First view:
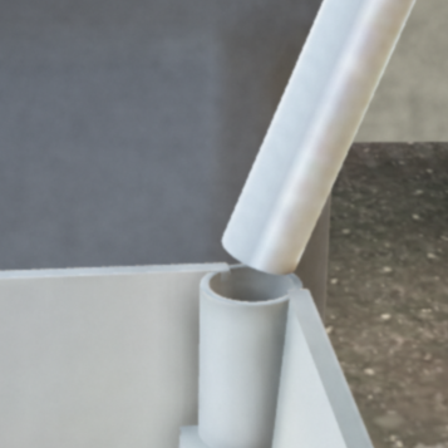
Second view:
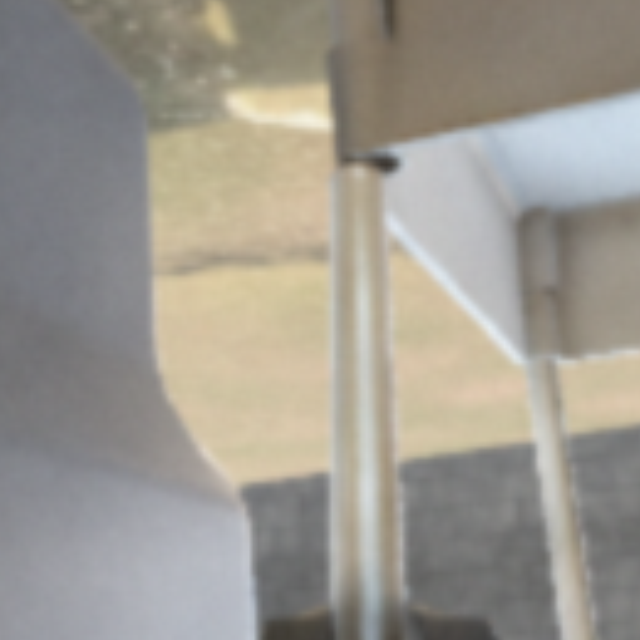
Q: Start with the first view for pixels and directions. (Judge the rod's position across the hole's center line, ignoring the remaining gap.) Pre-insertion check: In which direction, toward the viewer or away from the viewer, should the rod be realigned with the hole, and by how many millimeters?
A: Toward the viewer, 4 mm
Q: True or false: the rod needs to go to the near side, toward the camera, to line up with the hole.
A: True
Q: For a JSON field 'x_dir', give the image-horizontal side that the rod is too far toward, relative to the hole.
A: right
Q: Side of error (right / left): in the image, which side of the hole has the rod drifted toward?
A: Right
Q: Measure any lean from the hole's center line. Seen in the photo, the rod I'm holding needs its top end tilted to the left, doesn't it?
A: Yes
